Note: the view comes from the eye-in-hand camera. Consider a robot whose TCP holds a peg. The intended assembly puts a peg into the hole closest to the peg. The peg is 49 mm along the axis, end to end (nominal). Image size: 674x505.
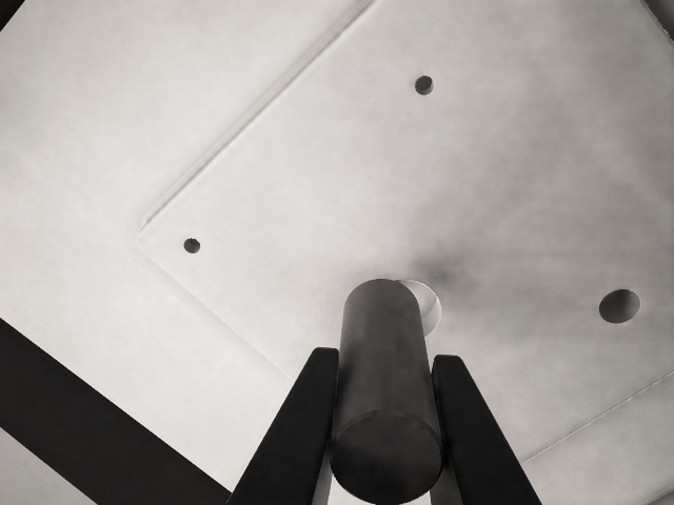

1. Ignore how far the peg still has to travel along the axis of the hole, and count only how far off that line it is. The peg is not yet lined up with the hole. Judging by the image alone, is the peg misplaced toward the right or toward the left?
Toward the left
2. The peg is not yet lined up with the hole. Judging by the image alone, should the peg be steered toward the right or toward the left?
Toward the right
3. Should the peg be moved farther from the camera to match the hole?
Yes
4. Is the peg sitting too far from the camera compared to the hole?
No
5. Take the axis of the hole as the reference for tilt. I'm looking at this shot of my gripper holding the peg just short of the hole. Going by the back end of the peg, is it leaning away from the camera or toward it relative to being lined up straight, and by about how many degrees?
Toward the camera, 7°
